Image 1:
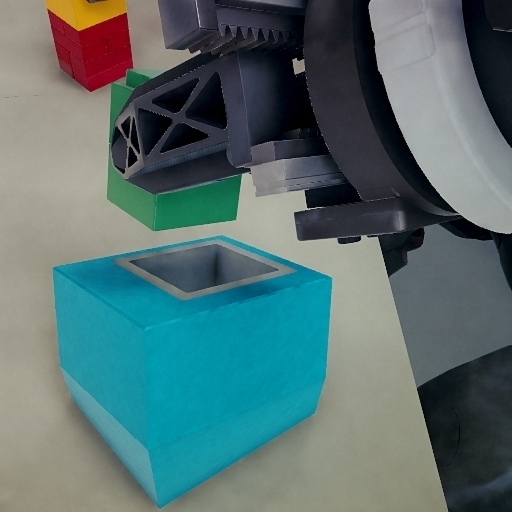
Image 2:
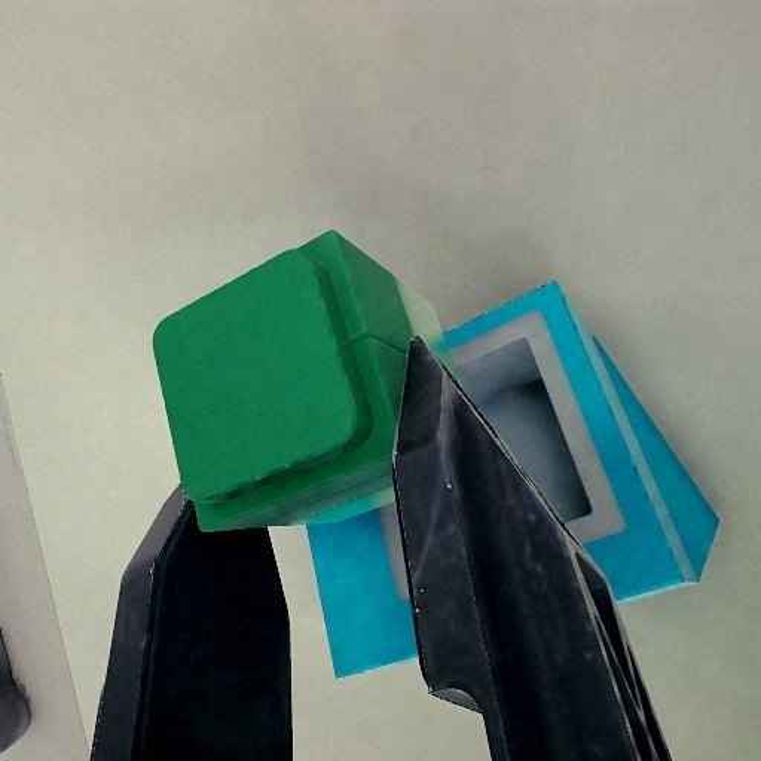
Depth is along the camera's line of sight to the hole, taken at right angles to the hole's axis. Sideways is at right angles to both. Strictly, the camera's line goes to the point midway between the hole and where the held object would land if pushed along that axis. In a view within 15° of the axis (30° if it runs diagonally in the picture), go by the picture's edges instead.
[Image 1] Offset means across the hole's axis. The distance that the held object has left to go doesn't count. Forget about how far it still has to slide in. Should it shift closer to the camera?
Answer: Yes

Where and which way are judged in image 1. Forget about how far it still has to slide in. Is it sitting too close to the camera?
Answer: No

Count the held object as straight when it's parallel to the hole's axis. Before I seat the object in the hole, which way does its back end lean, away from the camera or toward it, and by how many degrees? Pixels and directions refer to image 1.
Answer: Toward the camera, by 5.5 degrees.

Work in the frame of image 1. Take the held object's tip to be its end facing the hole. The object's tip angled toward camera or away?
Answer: away

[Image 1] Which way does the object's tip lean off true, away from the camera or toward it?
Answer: Away

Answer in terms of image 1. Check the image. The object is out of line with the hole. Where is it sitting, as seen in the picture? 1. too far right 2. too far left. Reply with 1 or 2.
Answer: 2

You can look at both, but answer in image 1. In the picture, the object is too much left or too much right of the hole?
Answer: Too much left

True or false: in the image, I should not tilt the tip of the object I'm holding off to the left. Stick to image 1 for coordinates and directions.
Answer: True
